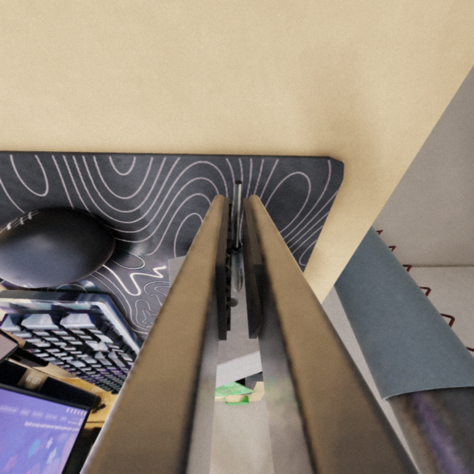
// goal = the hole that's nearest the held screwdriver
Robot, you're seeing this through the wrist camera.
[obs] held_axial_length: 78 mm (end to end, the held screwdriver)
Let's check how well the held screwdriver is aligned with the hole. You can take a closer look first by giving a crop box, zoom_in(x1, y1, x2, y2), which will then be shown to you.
zoom_in(180, 240, 280, 340)
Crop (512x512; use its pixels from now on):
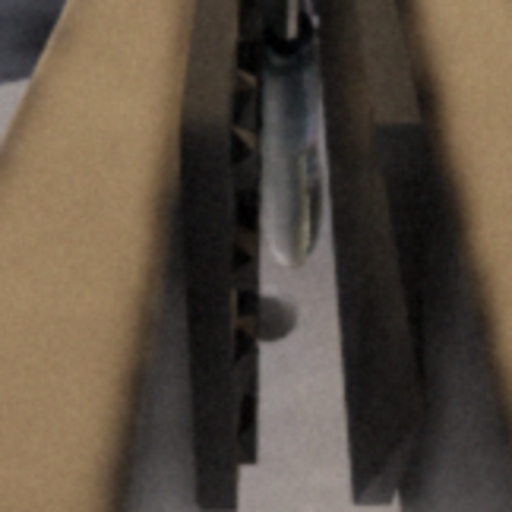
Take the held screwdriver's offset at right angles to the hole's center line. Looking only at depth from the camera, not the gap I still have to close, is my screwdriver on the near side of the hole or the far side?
It's on the far side.
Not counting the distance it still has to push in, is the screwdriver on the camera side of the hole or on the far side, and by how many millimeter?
On the far side, 3.0 mm.
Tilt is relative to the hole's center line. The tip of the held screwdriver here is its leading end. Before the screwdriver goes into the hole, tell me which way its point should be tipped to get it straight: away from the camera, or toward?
Toward
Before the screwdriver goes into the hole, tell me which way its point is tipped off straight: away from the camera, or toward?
Away
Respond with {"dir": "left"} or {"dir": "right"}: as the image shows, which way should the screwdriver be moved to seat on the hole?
{"dir": "left"}
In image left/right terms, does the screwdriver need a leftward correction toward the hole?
Yes
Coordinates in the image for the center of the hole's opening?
[267, 312]
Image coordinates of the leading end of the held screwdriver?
[292, 247]
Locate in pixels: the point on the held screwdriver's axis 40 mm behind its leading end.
[292, 64]
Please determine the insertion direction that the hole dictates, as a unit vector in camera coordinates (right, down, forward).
[0.01, 0.72, 0.69]
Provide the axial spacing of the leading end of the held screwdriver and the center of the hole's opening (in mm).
9.7 mm
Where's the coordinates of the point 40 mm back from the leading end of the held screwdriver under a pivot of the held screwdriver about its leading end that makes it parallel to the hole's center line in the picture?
[290, 12]
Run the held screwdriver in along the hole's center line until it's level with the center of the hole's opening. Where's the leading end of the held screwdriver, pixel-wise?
[293, 289]
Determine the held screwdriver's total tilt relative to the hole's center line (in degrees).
9°
